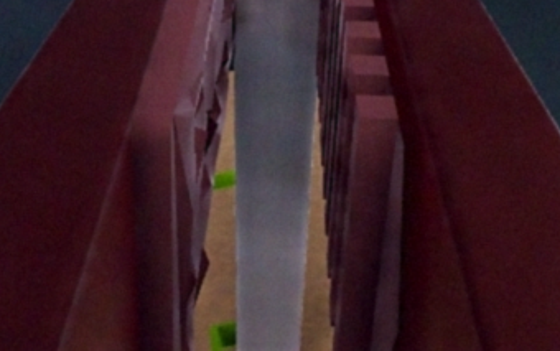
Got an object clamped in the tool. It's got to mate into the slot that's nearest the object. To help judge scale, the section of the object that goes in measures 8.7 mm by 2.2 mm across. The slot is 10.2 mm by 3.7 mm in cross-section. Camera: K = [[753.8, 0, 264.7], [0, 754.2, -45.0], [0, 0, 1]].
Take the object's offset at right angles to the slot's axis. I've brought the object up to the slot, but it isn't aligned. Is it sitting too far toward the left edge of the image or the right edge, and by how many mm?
The right edge, 1.5 mm

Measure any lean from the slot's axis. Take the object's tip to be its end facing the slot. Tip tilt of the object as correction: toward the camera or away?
As correction, the tip should be tilted 2° toward the camera.

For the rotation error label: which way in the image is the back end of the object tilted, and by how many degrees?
Right, 10°

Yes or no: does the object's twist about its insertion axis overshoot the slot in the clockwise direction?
Yes

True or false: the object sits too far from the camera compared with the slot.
False

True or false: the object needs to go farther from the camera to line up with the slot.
True
